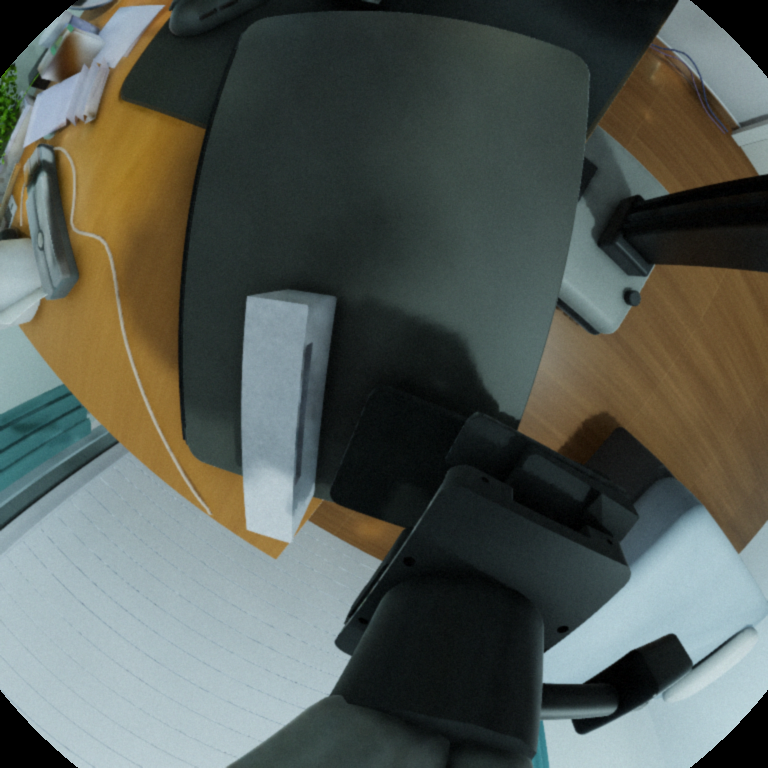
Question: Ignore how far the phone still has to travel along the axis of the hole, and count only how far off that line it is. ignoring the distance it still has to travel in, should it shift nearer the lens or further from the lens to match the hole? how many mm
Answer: nearer the lens, 14 mm

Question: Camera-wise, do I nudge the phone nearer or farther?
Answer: nearer

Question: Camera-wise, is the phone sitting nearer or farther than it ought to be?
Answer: farther

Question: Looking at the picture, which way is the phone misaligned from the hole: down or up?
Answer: Down

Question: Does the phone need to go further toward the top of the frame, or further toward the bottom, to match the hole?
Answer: Further toward the top

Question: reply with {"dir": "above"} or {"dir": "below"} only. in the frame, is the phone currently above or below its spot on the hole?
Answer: {"dir": "below"}

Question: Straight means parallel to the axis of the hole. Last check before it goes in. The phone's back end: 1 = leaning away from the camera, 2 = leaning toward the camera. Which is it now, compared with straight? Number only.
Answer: 1

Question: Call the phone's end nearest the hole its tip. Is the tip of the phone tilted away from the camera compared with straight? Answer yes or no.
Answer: no

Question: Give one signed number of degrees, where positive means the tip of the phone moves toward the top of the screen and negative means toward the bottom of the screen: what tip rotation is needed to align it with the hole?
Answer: -9

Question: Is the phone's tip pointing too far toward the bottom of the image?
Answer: No

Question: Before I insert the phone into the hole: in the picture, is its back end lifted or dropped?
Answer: Dropped
